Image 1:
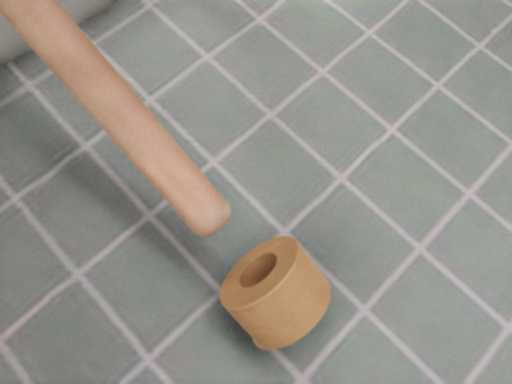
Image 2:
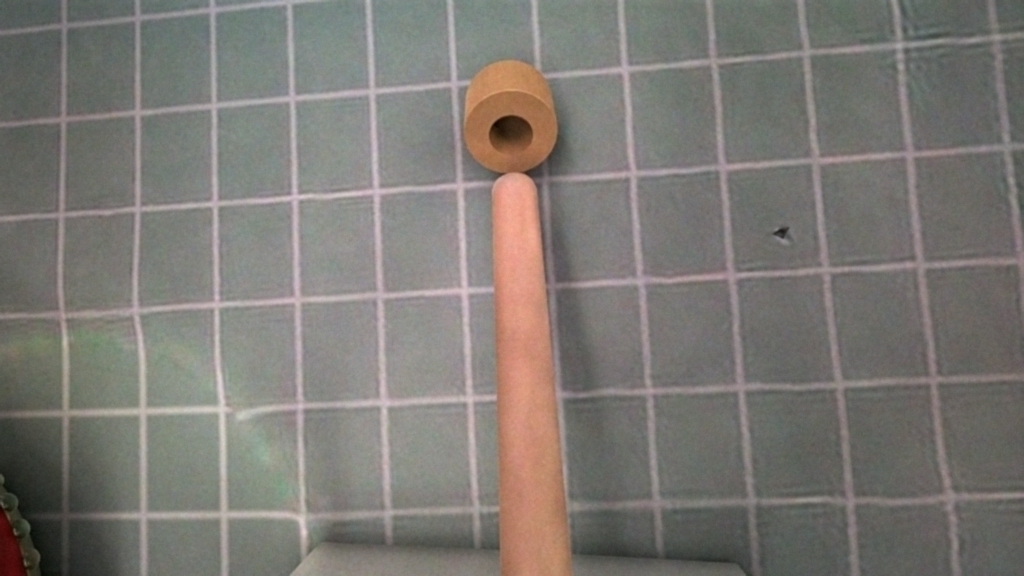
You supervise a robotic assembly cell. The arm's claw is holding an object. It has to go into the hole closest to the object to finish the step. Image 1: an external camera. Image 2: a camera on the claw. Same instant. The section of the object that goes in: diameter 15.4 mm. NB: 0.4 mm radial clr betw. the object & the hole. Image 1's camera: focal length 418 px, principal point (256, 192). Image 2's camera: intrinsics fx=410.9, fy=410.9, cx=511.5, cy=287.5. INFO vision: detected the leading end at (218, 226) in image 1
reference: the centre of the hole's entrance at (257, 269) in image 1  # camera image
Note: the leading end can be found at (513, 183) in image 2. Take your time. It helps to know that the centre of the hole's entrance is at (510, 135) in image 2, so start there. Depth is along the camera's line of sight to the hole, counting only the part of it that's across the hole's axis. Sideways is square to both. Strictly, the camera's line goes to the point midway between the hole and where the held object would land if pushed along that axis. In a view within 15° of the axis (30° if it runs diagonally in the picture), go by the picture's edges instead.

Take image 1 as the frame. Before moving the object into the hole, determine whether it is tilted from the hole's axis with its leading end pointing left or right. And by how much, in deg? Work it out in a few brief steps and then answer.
Leading end at (218, 226)
50 mm back along its center line: (119, 112)
If it were straight, that would be at (120, 109)
The difference has a component of 2.0 px left
At about 3.19 px/mm, that's 2.0 / 3.19 = 0.6 mm
Its tail end leans asin(0.6 / 50) = 1° that way, so its leading end points right
Final answer: right, 1°
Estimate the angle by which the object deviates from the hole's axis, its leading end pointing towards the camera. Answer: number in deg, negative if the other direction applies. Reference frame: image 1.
6
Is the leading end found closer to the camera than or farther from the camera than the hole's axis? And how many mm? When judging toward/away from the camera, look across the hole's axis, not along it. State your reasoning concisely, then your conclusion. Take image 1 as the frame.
Image 1: leading end at (218, 226), hole at (257, 269)
Image 2: leading end at (513, 183), hole at (510, 135)
Let g be the gap along the axis, d the offset away from image 1's camera, and s the offset to the right in image 1
s ≈ -0.7 mm
In image 1 it looks 20.2 mm out along the axis: 0.89 g + 0.45 d = 20.2
In image 2 it looks 15.7 mm out along the axis: 0.55 g + 0.83 d - 0.11 s = 15.7
Solving: g = 19.8 mm, d = 5.7 mm
Final answer: farther, 5.7 mm
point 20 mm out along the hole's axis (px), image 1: (223, 228)
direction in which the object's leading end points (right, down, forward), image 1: [0.62, 0.75, 0.22]
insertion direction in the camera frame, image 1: [0.58, 0.75, 0.32]
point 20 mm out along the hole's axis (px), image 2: (513, 170)
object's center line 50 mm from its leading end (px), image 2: (521, 312)
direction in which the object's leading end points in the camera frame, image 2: [-0.04, -0.86, 0.50]
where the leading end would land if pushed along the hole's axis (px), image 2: (511, 149)
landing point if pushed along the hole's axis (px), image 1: (251, 265)
